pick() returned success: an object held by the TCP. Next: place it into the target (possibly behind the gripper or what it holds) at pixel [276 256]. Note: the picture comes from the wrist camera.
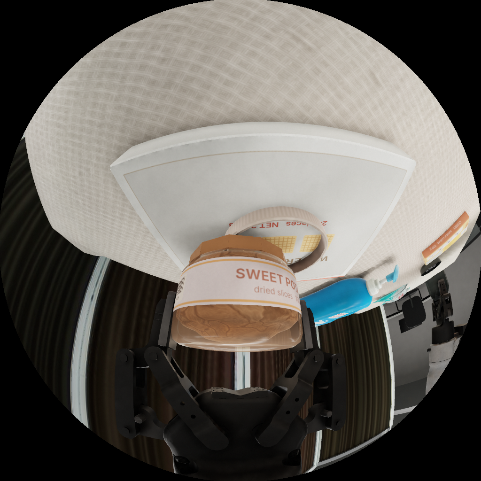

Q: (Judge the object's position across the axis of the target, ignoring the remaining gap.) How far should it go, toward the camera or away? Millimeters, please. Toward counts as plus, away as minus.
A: +5 mm
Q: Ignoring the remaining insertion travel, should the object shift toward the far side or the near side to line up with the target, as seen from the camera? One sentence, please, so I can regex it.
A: It should shift toward the near side.
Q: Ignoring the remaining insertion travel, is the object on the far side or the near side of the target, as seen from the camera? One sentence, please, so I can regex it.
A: It is on the far side.
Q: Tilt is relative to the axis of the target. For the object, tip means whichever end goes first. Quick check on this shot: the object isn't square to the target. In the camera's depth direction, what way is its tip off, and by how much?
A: Away from the camera, 2°
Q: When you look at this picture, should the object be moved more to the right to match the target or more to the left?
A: right
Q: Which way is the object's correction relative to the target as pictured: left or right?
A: Right
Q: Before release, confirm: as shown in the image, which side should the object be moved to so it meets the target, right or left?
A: Right
